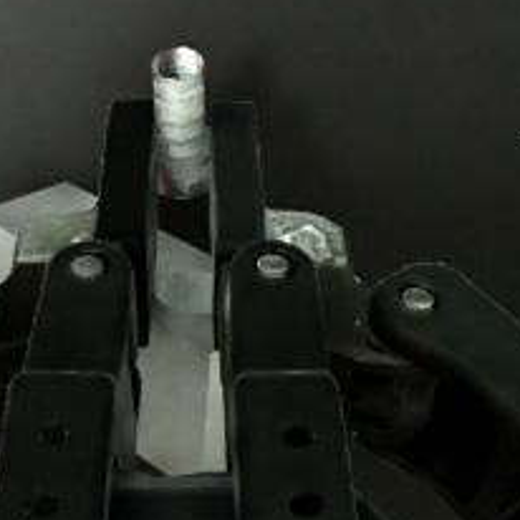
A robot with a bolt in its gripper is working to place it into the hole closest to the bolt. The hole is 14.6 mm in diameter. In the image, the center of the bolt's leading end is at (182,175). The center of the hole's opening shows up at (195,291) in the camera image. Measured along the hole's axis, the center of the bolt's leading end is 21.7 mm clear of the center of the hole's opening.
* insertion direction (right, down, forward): [-0.04, 0.91, 0.41]

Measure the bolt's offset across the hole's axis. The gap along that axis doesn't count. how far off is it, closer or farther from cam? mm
farther, 2 mm

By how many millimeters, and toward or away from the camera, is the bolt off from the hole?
2 mm away from the camera.

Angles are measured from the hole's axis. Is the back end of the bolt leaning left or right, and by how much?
Left, 3°

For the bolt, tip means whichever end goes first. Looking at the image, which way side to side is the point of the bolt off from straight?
Right
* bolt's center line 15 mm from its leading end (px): (179,108)
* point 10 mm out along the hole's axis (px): (198,242)
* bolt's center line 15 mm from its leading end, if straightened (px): (186,92)
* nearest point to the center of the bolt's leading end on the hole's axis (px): (201,181)
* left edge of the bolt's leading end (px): (145,175)

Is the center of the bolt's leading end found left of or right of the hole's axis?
left
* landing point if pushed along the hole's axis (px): (177,284)

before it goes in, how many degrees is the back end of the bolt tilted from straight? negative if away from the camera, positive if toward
+20°

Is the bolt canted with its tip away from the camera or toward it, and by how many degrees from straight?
Tip away from the camera, 20°
